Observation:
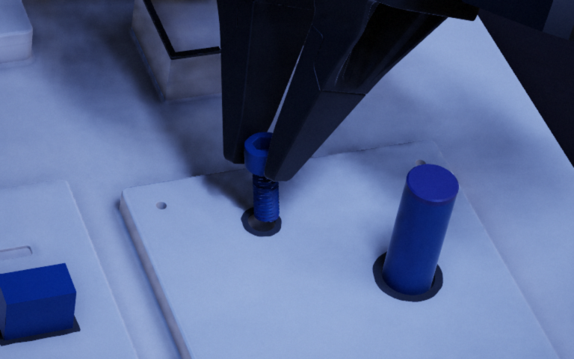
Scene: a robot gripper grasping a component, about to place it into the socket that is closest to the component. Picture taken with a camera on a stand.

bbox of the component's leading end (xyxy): [253, 207, 279, 223]
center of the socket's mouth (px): (261, 221)

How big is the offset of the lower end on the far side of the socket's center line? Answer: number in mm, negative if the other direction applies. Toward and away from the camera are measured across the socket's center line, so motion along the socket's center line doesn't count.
+2
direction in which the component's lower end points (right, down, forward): [0.02, 0.79, 0.62]
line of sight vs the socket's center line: 45°
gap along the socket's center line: 1 mm
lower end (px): (266, 215)

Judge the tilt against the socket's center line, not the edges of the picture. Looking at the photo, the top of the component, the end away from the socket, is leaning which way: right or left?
left

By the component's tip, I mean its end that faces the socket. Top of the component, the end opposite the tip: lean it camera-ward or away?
Camera-ward

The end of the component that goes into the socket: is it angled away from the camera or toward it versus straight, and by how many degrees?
Toward the camera, 5°
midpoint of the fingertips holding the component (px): (260, 172)

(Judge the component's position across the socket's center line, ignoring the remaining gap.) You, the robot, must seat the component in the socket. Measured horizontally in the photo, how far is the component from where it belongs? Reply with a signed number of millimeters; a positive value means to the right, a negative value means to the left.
+1 mm
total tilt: 11°
